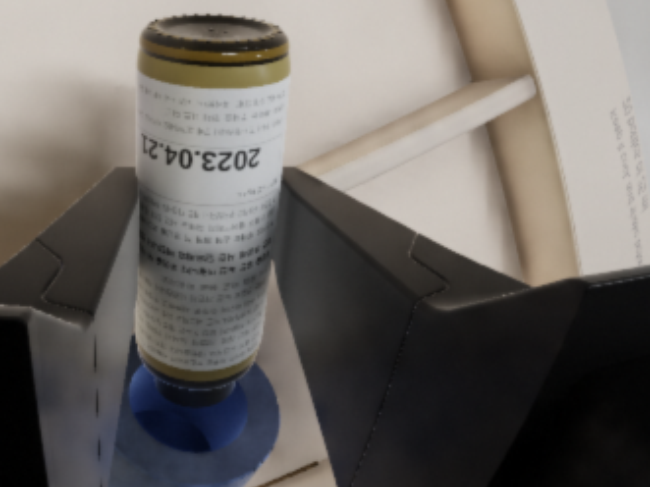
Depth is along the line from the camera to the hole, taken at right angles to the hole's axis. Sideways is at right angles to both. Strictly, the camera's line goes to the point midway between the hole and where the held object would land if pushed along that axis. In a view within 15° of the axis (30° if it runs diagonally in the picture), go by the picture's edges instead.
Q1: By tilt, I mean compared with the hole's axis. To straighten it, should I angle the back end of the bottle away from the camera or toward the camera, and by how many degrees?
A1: Toward the camera, 6.1 degrees

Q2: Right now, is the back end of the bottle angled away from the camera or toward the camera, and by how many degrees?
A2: Away from the camera, 6.1 degrees

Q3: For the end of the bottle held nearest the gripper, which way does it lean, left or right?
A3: left

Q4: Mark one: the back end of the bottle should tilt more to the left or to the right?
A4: right

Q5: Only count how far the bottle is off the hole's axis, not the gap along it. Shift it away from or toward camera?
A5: Toward

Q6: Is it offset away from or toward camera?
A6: Away

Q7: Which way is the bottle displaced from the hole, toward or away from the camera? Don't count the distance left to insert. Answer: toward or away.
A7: away
